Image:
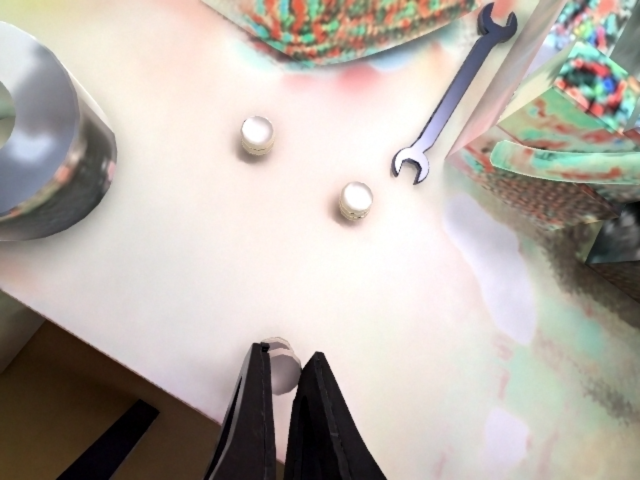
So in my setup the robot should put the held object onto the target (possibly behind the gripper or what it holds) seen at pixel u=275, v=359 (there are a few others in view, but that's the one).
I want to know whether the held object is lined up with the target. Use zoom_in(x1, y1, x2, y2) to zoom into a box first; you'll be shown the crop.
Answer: zoom_in(230, 310, 330, 410)
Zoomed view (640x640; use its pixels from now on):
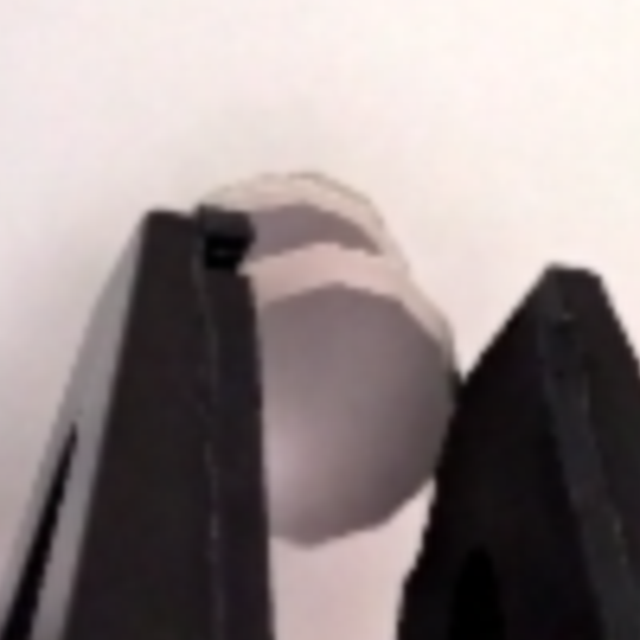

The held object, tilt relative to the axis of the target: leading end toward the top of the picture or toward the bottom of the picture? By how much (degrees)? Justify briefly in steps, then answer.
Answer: Leading end at (309, 382)
10 mm back along its center line: (343, 456)
If it were straight, that would be at (321, 425)
The difference has a component of 33.2 px toward the bottom of the picture
At about 20.09 px/mm, that's 33.2 / 20.09 = 1.7 mm
Its rear end leans asin(1.7 / 10) = 10° that way, so its leading end points toward the top of the picture
Answer: 10° up
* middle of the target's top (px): (288, 319)
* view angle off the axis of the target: 11°
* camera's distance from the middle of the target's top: 15.7 cm
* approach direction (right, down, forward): [-0.17, 0.12, 0.98]
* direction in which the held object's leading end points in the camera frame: [-0.29, -0.05, 0.96]

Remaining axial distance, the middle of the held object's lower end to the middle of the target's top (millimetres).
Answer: Can't tell exactly when looking along the axis: probably 15 to 32 mm. A side view would help.
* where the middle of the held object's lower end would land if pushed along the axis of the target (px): (291, 317)
